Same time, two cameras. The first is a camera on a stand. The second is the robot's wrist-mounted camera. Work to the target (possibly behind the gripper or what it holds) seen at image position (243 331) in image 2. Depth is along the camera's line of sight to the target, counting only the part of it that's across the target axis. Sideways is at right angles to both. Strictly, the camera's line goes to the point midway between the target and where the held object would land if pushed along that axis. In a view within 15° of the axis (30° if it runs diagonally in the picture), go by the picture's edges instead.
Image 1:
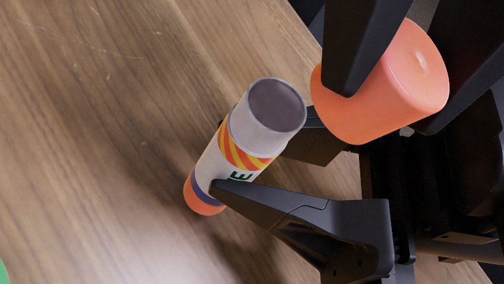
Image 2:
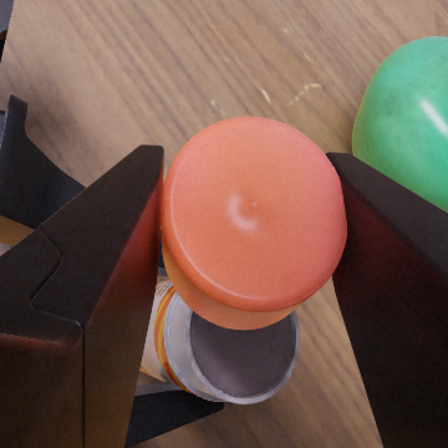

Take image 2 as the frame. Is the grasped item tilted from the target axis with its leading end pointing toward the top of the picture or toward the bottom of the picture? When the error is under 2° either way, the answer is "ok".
Down

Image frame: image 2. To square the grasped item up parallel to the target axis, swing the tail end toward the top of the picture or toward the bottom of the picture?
Down

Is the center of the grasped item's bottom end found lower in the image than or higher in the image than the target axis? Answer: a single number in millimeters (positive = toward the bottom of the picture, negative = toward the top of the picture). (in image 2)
-15.3

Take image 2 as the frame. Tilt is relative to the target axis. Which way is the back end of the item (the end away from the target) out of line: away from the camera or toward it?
Toward it

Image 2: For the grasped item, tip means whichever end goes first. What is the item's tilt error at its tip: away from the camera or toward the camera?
The tip is off by 11° away from the camera.

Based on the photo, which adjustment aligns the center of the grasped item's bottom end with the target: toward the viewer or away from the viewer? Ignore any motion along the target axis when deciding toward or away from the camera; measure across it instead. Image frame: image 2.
Away

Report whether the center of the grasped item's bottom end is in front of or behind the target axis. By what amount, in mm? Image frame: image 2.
6.9 mm in front
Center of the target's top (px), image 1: (277, 104)
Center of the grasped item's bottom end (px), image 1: (345, 101)
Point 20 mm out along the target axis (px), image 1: (302, 72)
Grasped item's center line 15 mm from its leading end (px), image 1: (385, 78)
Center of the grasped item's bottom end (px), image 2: (239, 240)
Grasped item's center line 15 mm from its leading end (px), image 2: (248, 220)
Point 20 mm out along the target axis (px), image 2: (277, 333)
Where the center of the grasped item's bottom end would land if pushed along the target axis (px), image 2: (201, 254)
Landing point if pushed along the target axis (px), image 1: (301, 143)
